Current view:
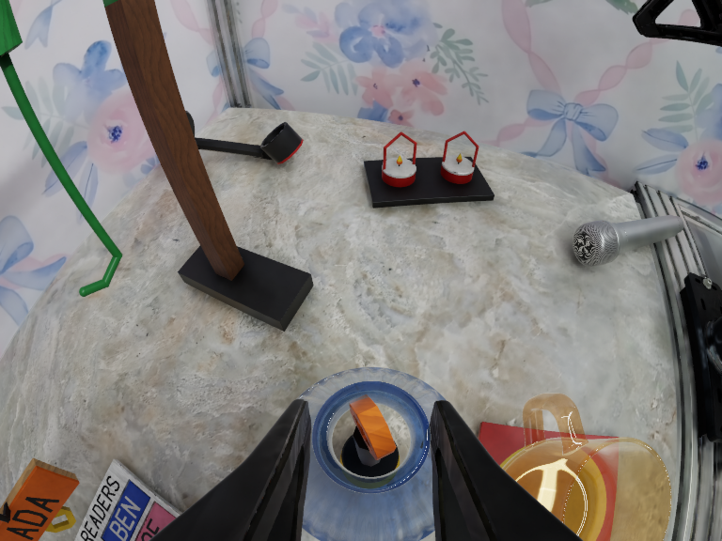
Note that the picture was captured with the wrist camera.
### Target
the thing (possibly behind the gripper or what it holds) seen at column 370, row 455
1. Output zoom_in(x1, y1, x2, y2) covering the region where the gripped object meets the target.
zoom_in(220, 251, 510, 541)
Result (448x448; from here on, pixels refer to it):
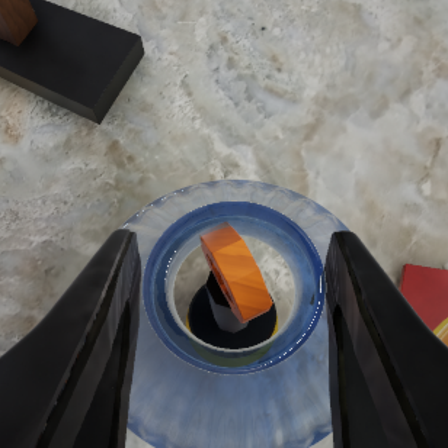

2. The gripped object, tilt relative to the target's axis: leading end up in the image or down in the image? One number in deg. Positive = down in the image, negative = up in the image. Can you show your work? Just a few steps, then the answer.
Leading end at (233, 320)
10 mm back along its center line: (233, 318)
If it were straight, that would be at (233, 317)
The difference has a component of 0.5 px down in the image
At about 3.22 px/mm, that's 0.5 / 3.22 = 0.2 mm
Its upper end leans asin(0.2 / 10) = 1° that way, so its leading end points up in the image
Answer: -1

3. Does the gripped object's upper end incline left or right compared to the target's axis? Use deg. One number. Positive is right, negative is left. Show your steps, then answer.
Leading end at (233, 320)
10 mm back along its center line: (233, 318)
If it were straight, that would be at (233, 317)
The difference has a component of 0.2 px left
At about 3.42 px/mm, that's 0.2 / 3.42 = 0.1 mm
Its upper end leans asin(0.1 / 10) = 1° that way, so its leading end points right
Answer: -1

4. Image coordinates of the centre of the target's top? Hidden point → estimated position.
(232, 315)

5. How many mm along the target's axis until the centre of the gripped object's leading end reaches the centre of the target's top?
Can't tell exactly from nearly end-on: roughly 0 to 11 mm. A side view would settle it.

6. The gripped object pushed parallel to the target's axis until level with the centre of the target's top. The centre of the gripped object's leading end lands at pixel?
(232, 322)
